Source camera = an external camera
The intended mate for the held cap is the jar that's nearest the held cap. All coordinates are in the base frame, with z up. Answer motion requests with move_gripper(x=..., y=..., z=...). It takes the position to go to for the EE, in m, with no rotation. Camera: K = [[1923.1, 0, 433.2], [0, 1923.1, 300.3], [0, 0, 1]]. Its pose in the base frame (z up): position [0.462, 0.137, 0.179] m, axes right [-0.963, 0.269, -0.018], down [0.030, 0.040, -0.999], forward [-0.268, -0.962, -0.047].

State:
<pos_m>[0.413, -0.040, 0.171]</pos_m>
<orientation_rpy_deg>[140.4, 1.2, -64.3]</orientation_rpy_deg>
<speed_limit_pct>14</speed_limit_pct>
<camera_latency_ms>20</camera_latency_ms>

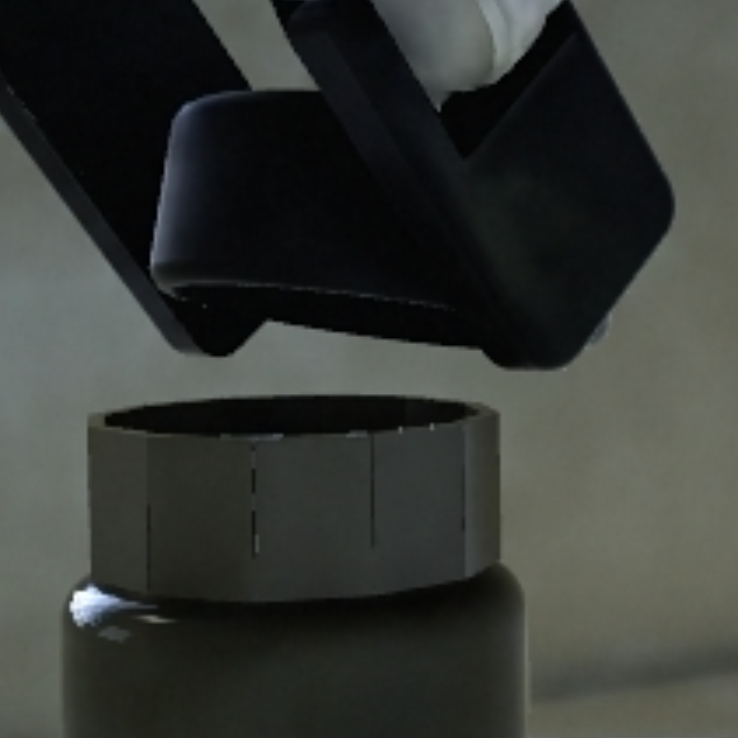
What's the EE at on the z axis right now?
0.171
